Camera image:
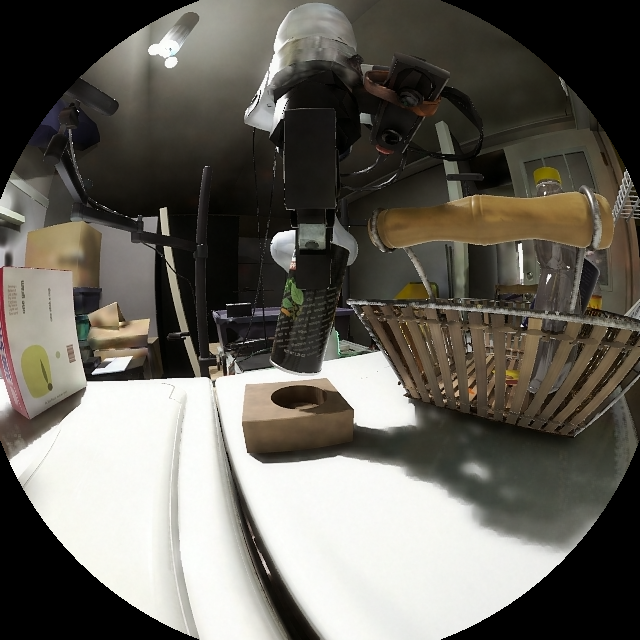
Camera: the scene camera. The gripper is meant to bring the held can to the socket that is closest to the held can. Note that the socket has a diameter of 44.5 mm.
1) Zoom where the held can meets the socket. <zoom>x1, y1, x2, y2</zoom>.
<zoom>230, 260, 400, 430</zoom>
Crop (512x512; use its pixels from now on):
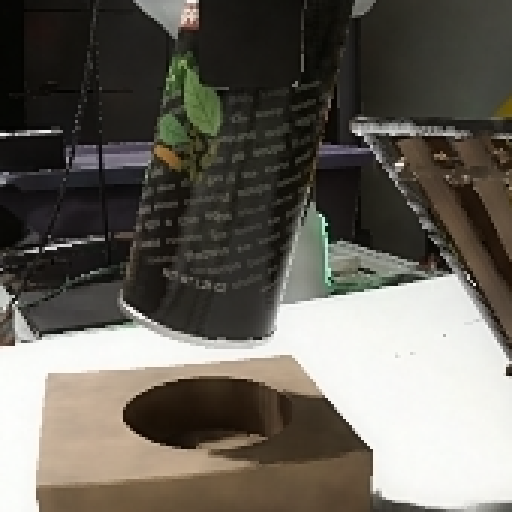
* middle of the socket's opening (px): [208, 409]
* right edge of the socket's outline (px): [293, 405]
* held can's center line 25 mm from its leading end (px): [218, 223]
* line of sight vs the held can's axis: 71°
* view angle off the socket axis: 65°
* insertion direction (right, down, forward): [0.01, 0.99, 0.12]
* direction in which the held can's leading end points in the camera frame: [-0.23, 0.96, 0.12]
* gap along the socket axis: 24.6 mm
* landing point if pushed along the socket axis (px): [200, 405]
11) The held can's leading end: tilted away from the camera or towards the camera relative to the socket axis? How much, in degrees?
2° away
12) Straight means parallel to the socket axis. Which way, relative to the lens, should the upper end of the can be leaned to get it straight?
Away from the lens
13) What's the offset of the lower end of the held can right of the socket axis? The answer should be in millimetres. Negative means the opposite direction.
-2.1
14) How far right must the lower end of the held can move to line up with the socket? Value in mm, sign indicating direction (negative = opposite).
2.1
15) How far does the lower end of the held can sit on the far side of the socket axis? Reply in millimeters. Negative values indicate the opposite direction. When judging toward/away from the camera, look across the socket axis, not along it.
2.7
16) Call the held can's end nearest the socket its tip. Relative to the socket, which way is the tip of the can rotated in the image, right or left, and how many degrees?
Left, 14 degrees
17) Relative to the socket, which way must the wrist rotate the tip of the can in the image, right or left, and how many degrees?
Right, 14 degrees
